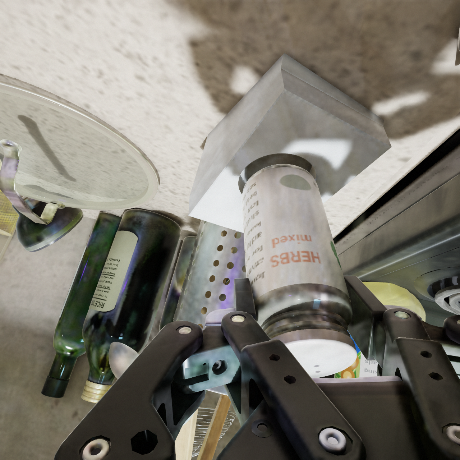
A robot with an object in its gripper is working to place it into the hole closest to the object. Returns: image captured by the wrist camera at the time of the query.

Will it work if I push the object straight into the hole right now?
No. Tilt the object's tail end 7° away from the camera, pivoting on its leading end. Shift the object 0.06 cm left and 0.38 cm towards the camera. Then push it straight in.

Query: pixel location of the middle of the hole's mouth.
(276, 182)

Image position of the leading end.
(278, 191)

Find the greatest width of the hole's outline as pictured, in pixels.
78 px

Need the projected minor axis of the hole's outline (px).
53 px

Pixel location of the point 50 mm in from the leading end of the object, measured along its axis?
(289, 255)

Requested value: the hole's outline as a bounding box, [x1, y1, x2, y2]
[238, 153, 316, 206]

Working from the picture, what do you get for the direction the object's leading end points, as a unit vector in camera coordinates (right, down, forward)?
[-0.02, -0.74, 0.67]

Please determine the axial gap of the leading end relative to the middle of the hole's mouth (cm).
0.40 cm

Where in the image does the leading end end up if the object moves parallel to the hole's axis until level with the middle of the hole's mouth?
(278, 186)

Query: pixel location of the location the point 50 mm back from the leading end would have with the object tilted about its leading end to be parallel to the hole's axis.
(288, 262)
